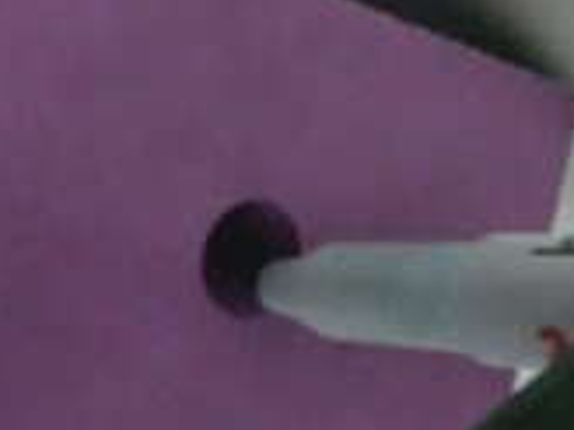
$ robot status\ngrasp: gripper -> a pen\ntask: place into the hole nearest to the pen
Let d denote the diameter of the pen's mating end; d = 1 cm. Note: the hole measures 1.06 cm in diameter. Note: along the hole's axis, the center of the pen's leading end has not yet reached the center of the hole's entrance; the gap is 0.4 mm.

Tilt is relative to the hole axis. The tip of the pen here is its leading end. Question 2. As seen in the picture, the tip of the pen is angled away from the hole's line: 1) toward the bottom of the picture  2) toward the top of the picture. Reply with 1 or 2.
1
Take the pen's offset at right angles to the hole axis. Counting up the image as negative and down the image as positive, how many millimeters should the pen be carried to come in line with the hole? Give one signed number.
-2.3 mm
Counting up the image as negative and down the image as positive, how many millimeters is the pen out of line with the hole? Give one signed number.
+2.3 mm
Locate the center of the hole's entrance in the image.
(252, 258)
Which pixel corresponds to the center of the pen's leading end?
(252, 285)
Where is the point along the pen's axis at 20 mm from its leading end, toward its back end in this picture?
(391, 293)
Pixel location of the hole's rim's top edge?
(266, 200)
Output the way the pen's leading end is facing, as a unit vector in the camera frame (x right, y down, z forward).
[-0.70, 0.08, 0.71]
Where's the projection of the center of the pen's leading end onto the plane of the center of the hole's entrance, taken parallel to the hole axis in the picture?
(250, 284)
